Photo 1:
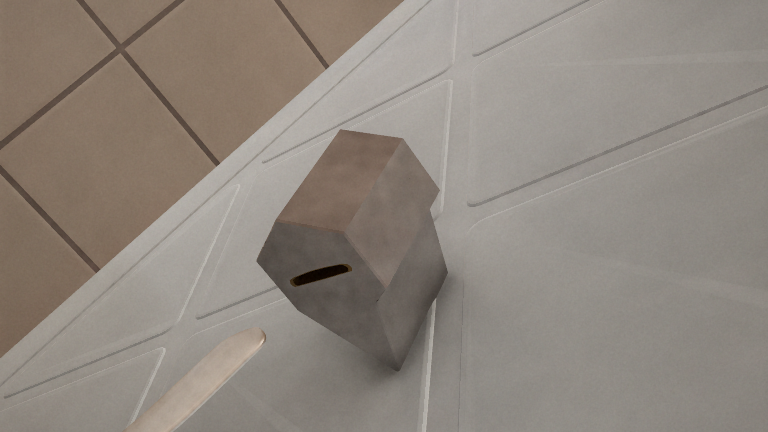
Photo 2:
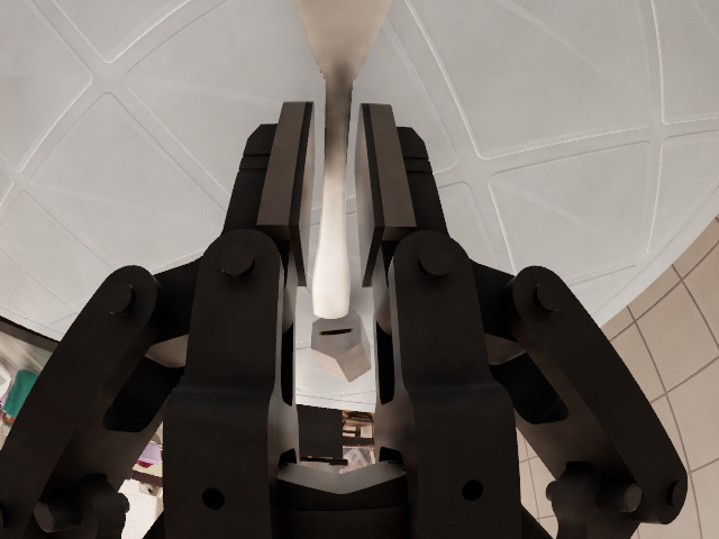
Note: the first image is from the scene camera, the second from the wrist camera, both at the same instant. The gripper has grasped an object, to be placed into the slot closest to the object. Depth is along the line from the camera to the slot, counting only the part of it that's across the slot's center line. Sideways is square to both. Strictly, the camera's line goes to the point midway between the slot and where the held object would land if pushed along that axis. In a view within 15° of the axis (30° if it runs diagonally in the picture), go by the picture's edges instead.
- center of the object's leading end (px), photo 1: (258, 329)
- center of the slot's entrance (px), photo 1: (319, 274)
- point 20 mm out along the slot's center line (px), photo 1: (279, 338)
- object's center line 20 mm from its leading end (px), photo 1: (188, 391)
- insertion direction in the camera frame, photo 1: [0.37, -0.63, 0.68]
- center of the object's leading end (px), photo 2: (330, 317)
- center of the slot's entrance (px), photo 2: (335, 332)
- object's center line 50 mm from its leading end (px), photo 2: (329, 260)
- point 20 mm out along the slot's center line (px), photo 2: (326, 312)
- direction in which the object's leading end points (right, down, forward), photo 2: [-0.07, 0.55, 0.84]
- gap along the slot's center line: 21 mm
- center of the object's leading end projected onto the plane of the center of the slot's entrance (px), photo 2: (340, 337)
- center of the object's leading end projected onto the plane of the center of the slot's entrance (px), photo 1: (300, 264)
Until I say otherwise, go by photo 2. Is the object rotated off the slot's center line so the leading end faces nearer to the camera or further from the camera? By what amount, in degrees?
further, 14°
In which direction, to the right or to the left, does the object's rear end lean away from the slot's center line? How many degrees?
right, 9°
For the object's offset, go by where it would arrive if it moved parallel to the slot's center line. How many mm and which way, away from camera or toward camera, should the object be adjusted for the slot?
5 mm away from the camera.
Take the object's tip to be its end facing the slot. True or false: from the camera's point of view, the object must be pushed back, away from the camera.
True
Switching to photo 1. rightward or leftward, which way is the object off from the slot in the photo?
leftward
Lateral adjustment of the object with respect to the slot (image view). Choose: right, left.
Right
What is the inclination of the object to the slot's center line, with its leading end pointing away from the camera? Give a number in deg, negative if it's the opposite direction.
-8
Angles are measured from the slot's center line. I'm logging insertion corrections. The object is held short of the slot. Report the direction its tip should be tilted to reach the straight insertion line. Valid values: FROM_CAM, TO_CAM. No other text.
FROM_CAM
